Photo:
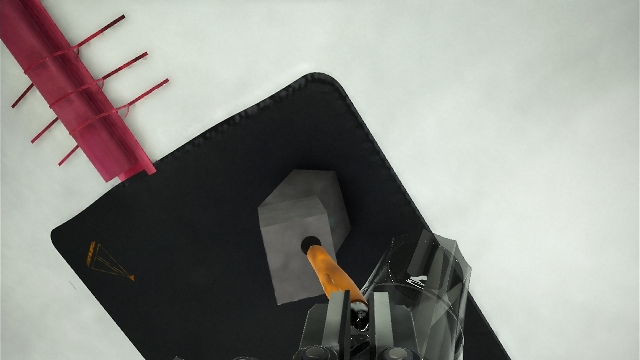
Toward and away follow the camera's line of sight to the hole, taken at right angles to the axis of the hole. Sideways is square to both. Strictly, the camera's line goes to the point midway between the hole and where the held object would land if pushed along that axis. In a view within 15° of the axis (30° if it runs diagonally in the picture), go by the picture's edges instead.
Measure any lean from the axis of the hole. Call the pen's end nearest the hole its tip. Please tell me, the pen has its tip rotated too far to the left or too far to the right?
Too far to the left.

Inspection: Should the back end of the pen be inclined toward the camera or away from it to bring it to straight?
The back end should be inclined 6.3° away from the camera.

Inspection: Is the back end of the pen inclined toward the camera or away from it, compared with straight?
The back end is inclined 6.3° toward the camera.

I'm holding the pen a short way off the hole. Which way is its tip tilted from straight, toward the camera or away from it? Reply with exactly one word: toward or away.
away
